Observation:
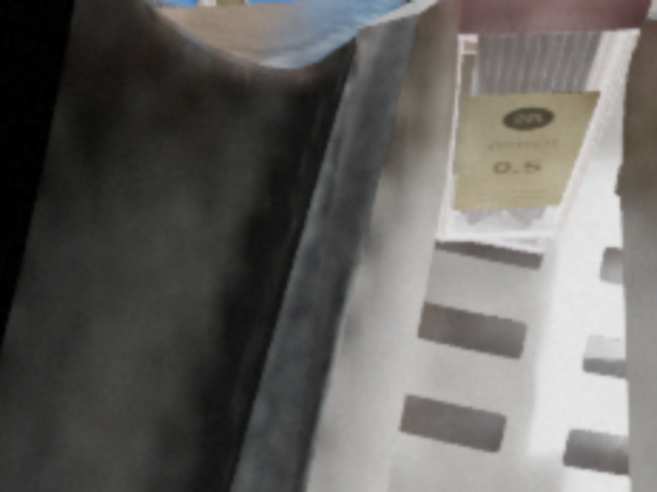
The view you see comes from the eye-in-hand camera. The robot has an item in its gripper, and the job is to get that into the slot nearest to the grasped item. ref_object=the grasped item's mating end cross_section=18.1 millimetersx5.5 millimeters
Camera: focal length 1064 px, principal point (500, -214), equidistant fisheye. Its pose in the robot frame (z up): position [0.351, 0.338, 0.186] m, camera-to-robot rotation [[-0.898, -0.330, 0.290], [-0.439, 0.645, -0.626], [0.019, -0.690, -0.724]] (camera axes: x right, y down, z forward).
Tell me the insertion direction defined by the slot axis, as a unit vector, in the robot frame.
[0.00, 0.00, -1.00]
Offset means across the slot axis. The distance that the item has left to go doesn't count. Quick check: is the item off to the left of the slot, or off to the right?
It's off to the right.
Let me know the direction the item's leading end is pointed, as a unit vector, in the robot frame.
[0.06, 0.00, -1.00]
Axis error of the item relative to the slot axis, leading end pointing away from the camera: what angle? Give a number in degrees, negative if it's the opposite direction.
1
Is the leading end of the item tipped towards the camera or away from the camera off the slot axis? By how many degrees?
1° away
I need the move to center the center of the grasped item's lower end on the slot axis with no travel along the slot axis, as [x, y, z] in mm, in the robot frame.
[1.0, 2.2, 0.0]
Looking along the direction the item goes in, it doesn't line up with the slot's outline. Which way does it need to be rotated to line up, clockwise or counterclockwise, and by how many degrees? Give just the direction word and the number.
clockwise 16
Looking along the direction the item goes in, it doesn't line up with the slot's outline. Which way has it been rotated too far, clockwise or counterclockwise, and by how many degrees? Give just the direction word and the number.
counterclockwise 16
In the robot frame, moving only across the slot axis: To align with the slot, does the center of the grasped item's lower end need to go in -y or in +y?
+y
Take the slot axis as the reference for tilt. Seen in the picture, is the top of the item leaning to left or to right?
right
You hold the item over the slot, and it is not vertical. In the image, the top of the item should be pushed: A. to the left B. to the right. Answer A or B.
A
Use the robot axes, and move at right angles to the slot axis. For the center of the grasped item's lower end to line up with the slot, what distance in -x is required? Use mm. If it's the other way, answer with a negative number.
-1.0
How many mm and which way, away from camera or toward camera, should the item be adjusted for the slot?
1.5 mm toward the camera.
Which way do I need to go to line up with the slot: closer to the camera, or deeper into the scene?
Closer to the camera.
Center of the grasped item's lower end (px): (498, 223)
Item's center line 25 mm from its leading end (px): (512, 160)
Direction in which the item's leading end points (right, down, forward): [-0.07, 0.67, 0.74]
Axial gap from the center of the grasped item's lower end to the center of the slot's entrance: 3.6 mm
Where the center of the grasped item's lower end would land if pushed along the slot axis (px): (497, 231)
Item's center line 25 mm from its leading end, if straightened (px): (501, 155)
